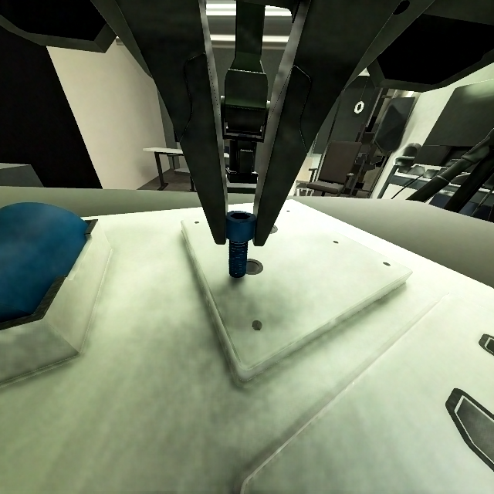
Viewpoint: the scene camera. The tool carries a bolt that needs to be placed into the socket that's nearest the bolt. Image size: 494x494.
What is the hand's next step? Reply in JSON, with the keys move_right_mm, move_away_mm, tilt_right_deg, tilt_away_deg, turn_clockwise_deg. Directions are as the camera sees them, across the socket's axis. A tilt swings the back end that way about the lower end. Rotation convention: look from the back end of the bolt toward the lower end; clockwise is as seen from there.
{"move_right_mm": 6.4, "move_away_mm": 6.7, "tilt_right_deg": 0, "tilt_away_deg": -1, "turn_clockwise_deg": 0}

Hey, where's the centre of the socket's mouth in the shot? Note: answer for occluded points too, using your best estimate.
(250, 266)

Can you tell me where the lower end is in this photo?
(237, 272)

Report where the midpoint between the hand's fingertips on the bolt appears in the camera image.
(242, 242)

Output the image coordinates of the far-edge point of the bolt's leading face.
(238, 267)

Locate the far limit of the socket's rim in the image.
(251, 260)

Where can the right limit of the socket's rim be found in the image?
(259, 266)

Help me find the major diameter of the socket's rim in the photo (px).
17 px

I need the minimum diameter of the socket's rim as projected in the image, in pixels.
11 px

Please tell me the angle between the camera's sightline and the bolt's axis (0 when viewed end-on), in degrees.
49°

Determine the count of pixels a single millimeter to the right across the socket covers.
1.9

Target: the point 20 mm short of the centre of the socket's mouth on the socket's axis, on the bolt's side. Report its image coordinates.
(254, 232)

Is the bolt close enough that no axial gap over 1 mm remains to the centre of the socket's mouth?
yes

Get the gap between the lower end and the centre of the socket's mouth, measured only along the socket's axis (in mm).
1 mm

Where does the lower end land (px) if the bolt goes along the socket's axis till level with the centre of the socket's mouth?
(237, 273)
